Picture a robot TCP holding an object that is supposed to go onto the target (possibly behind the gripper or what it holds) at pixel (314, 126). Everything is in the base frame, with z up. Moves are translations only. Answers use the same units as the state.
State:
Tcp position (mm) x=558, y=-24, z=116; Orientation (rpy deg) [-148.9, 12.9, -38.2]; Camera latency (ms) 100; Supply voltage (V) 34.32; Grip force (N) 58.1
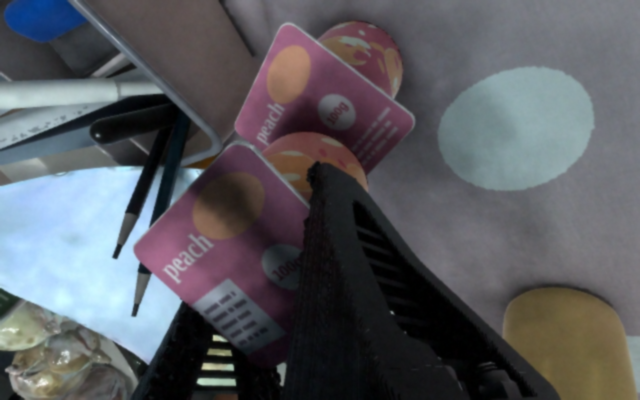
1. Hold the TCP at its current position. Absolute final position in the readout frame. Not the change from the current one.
x=558, y=-24, z=116
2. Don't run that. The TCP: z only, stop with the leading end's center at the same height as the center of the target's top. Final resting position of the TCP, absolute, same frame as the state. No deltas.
x=558, y=-24, z=104
